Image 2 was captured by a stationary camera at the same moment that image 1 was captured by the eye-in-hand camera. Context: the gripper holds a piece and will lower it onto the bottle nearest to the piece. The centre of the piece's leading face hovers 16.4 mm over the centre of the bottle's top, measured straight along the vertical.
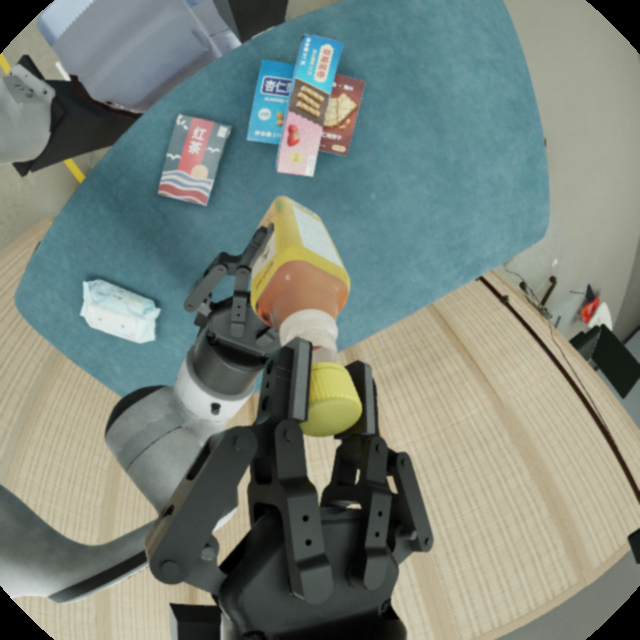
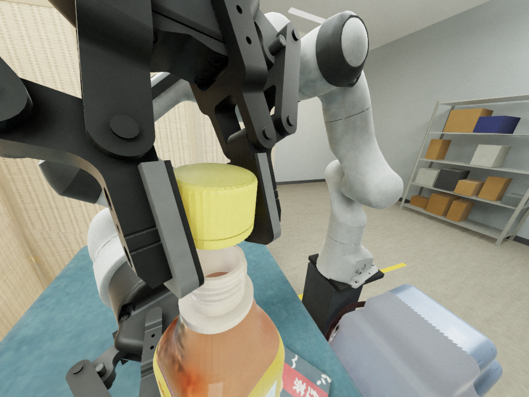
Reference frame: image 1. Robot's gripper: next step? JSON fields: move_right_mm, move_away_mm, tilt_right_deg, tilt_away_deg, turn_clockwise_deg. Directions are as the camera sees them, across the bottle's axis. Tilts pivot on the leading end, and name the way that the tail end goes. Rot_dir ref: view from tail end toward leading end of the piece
{"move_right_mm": 0.0, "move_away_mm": 0.3, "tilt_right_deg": -4, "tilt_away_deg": 4, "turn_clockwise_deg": 0}
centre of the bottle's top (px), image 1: [313, 360]
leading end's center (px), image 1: [319, 384]
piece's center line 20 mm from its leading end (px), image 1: [329, 417]
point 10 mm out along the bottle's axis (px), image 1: [317, 375]
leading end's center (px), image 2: [214, 224]
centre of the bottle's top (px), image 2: [215, 258]
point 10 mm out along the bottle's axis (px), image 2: [214, 238]
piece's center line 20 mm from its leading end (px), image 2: [214, 176]
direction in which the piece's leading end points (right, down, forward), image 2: [-0.11, 0.90, 0.41]
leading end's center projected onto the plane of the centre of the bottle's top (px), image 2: [216, 258]
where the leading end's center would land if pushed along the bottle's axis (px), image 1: [313, 360]
